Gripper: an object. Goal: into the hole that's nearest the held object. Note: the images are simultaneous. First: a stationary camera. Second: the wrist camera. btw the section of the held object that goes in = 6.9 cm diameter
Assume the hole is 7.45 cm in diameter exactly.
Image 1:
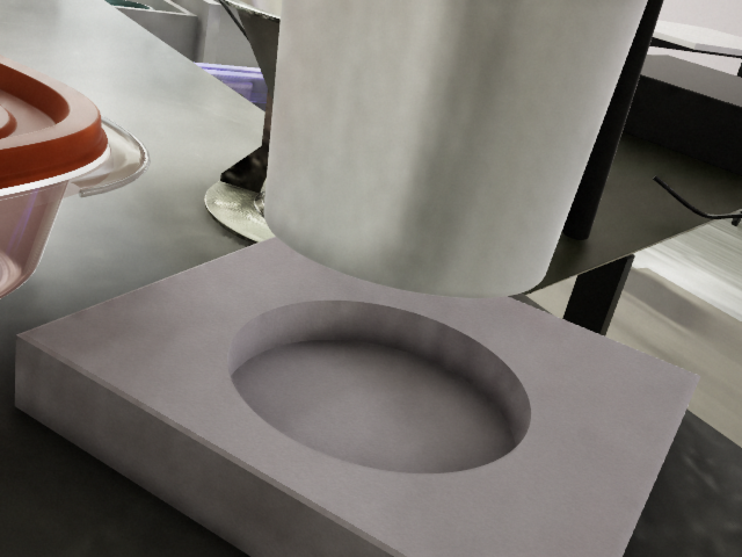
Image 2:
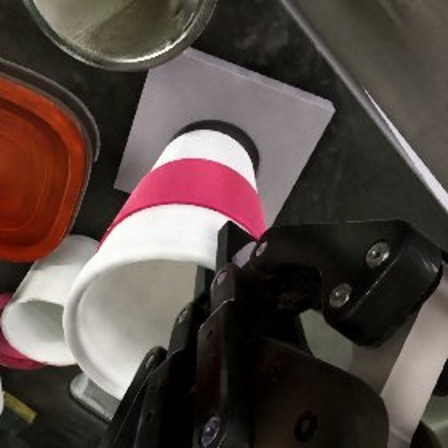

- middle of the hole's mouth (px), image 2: (211, 164)
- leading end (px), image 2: (205, 174)
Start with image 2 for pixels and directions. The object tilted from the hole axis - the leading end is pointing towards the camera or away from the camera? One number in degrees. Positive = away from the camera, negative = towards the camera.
+4
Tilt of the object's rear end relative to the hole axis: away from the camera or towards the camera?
towards
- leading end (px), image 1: (404, 242)
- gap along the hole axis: 31 mm
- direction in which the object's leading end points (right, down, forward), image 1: [-0.20, 0.92, 0.35]
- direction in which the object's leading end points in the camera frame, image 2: [0.11, -0.45, 0.88]
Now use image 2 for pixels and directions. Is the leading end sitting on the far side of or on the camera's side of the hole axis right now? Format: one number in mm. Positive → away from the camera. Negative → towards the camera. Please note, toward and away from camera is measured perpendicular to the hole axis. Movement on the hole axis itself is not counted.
-8
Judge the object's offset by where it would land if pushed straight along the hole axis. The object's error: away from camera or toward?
Toward the camera.
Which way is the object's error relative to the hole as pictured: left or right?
Left
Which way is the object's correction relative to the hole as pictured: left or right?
Right
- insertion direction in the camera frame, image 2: [0.10, -0.51, 0.85]
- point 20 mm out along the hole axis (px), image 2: (209, 177)
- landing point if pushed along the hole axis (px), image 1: (377, 354)
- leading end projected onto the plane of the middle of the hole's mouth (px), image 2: (208, 154)
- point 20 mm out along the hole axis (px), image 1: (398, 301)
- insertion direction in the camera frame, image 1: [-0.20, 0.89, 0.41]
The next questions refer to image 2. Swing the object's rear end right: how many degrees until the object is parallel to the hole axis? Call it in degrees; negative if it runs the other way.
+1
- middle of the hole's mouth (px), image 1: (381, 373)
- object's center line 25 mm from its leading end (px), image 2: (202, 190)
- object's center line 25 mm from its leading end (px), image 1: (427, 139)
